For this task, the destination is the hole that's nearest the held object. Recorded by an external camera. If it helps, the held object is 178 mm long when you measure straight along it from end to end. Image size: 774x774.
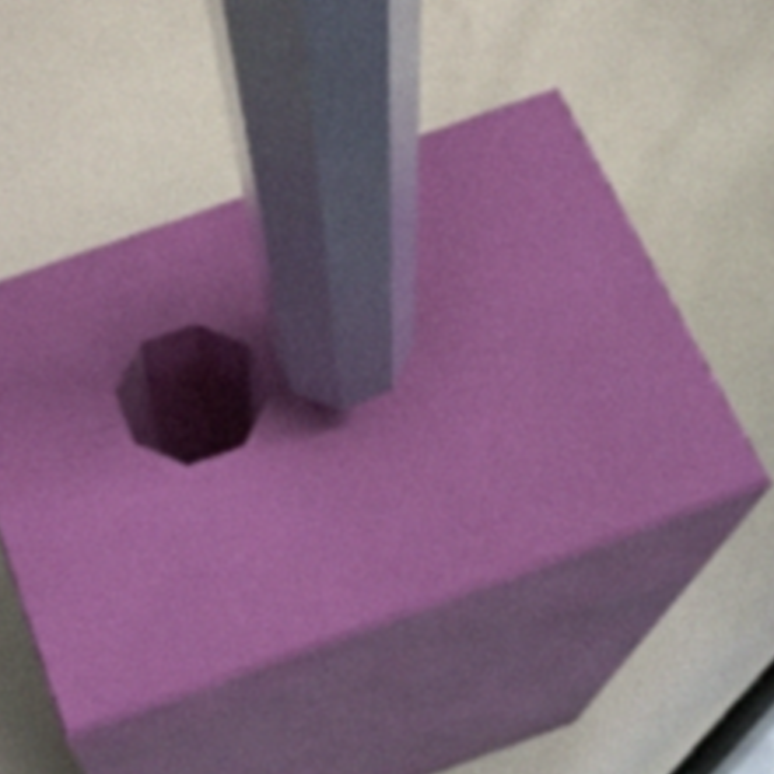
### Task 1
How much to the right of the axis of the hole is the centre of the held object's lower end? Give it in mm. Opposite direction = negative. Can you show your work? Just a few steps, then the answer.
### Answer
Leading end at (342, 349), hole at (191, 393)
Gap along the axis ≈ 3.0 mm
Pushed straight in, it lands at (340, 374)
Its miss has a component of 148.8 px to the right
Scale that way ≈ 18.72 px/mm
Offset = 148.8 / 18.72 = 7.9 mm
Answer: +7.9
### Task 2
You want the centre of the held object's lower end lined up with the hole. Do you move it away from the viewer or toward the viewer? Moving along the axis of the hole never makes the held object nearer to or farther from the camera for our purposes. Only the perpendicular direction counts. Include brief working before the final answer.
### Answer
Leading end at (342, 349), hole at (191, 393)
Gap along the axis ≈ 3.0 mm
Pushed straight in, it lands at (340, 374)
Its miss has a component of 17.0 px away from the viewer
Scale that way ≈ 17.01 px/mm
Offset = 17.0 / 17.01 = 1.0 mm
Answer: toward
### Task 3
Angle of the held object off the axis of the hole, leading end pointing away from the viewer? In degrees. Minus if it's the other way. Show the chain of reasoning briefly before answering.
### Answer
Leading end at (342, 349)
20 mm back along its center line: (326, 156)
If it were straight, that would be at (364, 130)
The difference has a component of 23.3 px toward the viewer
At about 21.56 px/mm, that's 23.3 / 21.56 = 1.1 mm
Its back end leans asin(1.1 / 20) = 3° that way, so its leading end points away from the viewer
Answer: +3
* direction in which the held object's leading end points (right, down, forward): [0.16, 0.30, 0.94]
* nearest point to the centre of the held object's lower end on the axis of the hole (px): (189, 369)
